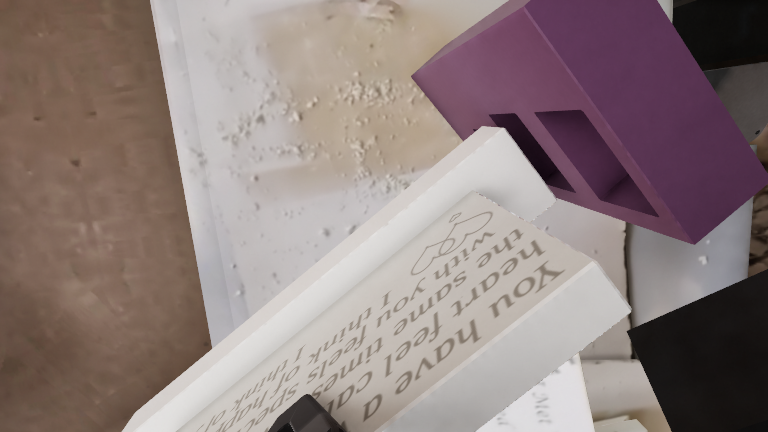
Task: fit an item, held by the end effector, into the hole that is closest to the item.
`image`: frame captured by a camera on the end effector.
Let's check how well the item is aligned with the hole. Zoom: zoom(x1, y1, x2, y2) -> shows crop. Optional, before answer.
zoom(260, 40, 650, 430)
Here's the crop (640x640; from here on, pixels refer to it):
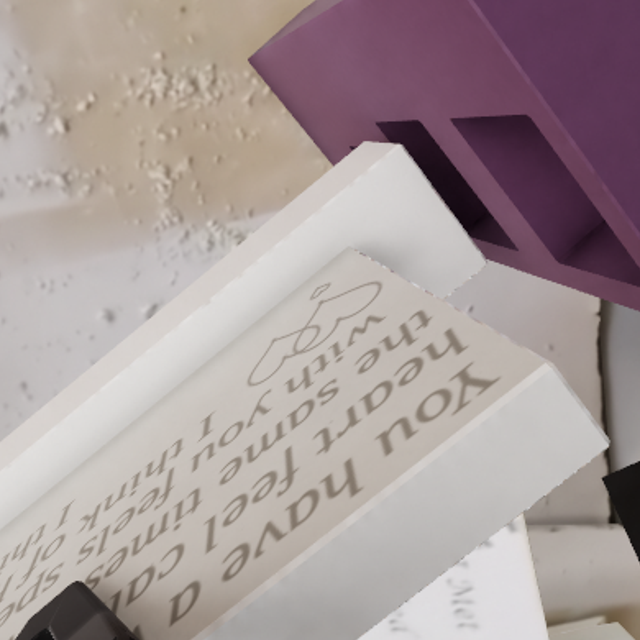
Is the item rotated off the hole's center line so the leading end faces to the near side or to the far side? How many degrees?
Near side, 1 degree
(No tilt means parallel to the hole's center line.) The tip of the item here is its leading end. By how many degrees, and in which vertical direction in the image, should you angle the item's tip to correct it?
2° up
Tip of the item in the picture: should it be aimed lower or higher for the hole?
higher
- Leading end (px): (425, 198)
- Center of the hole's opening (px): (443, 183)
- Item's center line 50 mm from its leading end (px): (301, 298)
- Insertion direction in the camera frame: [0.75, -0.66, -0.06]
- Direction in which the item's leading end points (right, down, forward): [0.77, -0.63, -0.07]
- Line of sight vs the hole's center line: 75 degrees
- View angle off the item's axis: 77 degrees
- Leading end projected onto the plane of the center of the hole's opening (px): (440, 185)
